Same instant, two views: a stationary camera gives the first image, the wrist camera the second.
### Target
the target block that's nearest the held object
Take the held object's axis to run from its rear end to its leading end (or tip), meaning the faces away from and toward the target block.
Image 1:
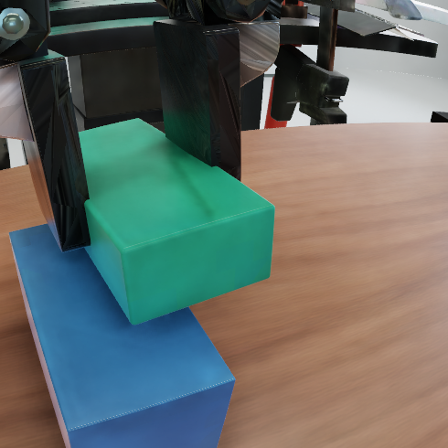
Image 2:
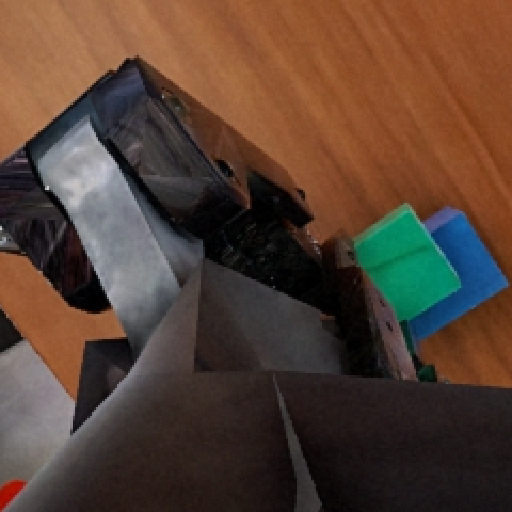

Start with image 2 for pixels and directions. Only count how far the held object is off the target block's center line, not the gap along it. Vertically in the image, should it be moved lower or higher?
Lower
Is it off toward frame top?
Yes
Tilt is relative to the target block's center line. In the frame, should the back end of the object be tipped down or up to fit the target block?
up
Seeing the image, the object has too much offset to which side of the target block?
The left
